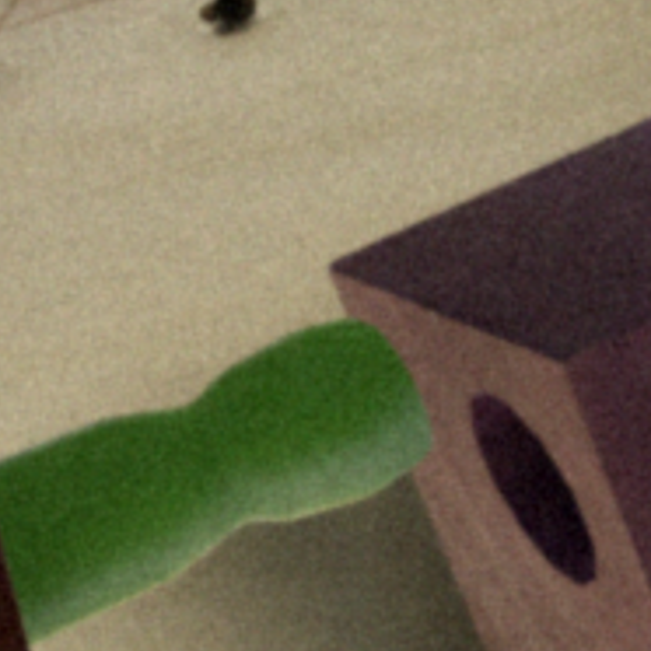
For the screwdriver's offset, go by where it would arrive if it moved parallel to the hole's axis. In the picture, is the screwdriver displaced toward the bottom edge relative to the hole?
No
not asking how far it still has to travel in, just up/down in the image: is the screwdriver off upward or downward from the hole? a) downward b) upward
b
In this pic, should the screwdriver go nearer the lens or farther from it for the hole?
Farther
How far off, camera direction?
7 mm too close to the camera.
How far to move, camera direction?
7 mm away from the camera.
